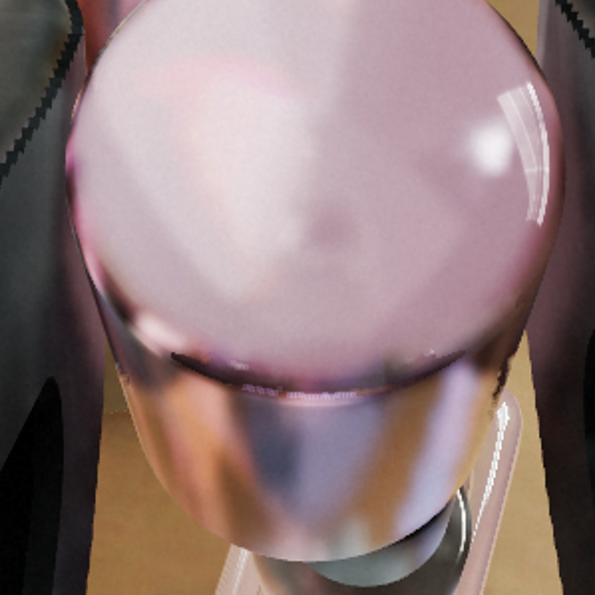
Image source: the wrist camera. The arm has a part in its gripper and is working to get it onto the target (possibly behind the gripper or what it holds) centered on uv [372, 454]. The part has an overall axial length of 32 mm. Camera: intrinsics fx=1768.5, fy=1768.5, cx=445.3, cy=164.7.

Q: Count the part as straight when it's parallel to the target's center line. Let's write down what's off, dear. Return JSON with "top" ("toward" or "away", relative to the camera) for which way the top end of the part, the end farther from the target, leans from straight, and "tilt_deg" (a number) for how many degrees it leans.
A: {"top": "toward", "tilt_deg": 4}
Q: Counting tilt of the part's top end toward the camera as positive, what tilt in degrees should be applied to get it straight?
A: -4°
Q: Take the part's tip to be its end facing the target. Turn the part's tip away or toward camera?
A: toward
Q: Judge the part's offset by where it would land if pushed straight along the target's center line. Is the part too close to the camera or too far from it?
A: Too close
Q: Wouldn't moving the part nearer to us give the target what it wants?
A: No
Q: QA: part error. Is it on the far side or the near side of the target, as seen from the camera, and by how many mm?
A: Near side, 2.3 mm
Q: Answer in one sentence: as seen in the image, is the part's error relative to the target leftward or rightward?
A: Its error is leftward.
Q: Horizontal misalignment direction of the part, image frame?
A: left
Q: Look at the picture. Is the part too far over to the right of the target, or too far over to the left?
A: left
